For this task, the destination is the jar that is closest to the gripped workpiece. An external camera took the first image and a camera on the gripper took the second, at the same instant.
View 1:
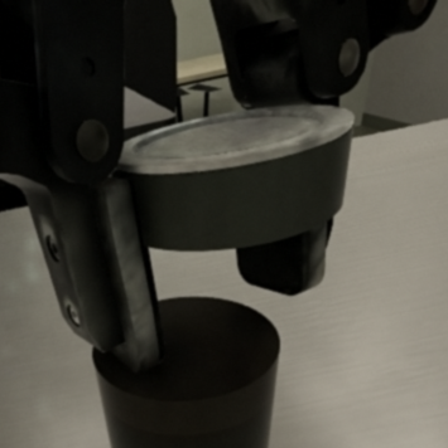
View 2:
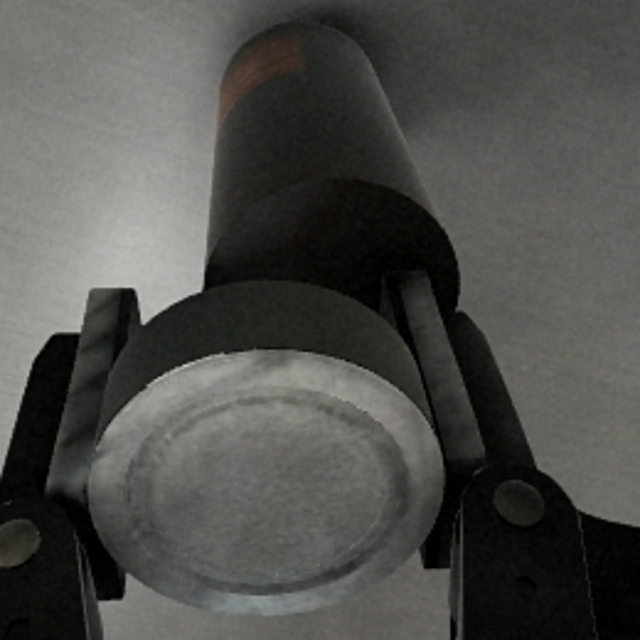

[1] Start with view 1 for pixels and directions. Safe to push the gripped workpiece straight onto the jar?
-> Not yet. Shift the gripped workpiece 0.0088 m to the left and 0.0068 m toward the viewer. Then slide it straight on.
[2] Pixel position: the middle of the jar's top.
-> (181, 341)
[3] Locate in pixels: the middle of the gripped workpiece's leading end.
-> (224, 209)
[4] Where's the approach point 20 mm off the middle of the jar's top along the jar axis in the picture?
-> (177, 254)
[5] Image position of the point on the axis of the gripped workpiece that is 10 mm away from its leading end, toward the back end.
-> (223, 151)
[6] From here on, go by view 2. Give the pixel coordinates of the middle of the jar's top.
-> (332, 294)
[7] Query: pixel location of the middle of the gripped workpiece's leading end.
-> (264, 412)
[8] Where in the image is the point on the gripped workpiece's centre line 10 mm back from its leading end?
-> (267, 476)
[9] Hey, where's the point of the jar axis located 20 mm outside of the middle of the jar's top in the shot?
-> (347, 381)
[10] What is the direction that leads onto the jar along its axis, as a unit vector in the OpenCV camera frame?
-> [-0.04, -0.37, 0.93]
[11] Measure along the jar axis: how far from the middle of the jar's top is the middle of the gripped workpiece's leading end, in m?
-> 0.0252 m
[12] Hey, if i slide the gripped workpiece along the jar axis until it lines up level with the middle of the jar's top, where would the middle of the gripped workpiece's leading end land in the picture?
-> (260, 297)
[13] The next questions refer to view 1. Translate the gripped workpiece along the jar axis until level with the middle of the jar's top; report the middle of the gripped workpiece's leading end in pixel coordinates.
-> (222, 322)
